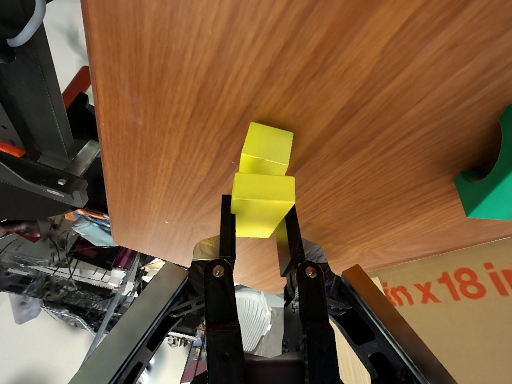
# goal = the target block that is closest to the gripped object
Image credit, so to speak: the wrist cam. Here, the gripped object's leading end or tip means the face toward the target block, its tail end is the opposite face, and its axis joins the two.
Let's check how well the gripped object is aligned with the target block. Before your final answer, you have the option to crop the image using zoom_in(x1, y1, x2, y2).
zoom_in(180, 130, 330, 280)
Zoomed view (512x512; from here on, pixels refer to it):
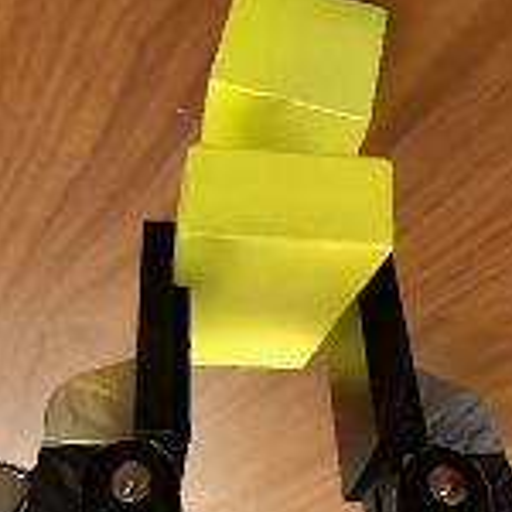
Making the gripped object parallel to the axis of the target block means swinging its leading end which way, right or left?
Right
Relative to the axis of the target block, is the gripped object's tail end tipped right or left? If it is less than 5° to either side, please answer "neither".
Right
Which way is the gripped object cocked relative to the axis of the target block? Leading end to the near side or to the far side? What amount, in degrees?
Near side, 8°
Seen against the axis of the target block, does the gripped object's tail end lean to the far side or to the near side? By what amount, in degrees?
Far side, 8°
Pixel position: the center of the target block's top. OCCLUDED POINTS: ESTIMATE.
(276, 155)
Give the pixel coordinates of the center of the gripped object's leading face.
(258, 235)
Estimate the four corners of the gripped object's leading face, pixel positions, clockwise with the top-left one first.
(188, 139), (393, 155), (305, 299), (164, 292)
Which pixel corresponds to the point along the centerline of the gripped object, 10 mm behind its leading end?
(259, 291)
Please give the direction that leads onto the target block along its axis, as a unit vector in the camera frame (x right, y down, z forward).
[0.19, -0.80, 0.56]
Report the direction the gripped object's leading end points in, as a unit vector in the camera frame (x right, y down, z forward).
[-0.01, -0.90, 0.43]
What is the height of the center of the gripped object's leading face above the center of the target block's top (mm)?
17.9 mm
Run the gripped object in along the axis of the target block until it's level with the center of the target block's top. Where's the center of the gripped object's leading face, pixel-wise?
(277, 155)
